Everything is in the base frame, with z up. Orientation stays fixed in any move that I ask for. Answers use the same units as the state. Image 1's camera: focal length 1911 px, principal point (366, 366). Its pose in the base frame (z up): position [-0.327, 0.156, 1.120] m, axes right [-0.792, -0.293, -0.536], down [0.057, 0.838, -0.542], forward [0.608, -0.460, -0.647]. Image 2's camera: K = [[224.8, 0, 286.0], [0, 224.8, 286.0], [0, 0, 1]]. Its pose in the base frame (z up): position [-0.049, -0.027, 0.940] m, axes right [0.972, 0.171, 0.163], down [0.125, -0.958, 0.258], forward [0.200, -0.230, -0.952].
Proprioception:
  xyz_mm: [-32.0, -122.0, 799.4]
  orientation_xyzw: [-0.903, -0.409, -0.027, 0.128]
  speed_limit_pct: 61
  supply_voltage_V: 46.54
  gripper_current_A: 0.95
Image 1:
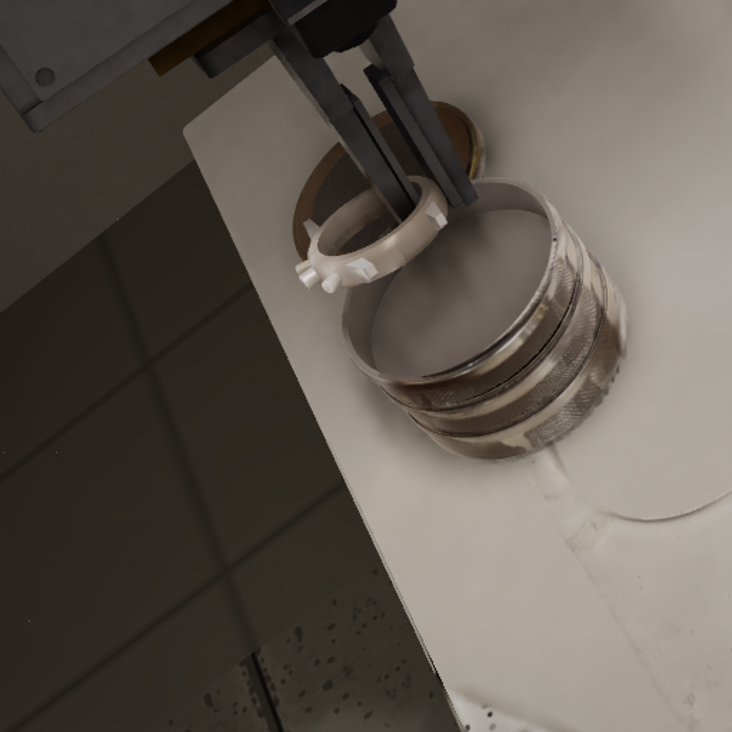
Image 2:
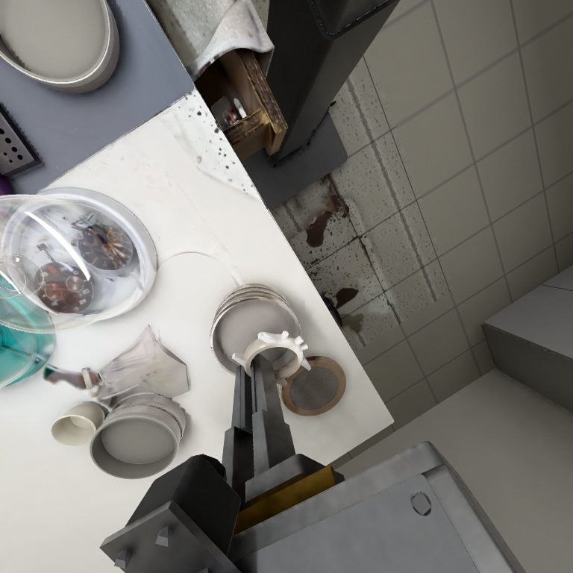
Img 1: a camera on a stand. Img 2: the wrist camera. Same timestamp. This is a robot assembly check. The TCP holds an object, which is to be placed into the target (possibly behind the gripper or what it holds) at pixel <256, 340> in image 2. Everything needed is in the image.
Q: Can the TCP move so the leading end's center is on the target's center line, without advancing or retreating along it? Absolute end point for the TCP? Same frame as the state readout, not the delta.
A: [-42.6, -120.9, 799.4]
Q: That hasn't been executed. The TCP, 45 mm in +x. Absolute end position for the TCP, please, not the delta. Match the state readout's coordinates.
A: [13.0, -122.0, 799.4]
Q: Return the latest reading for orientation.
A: [-0.903, -0.409, -0.027, 0.128]
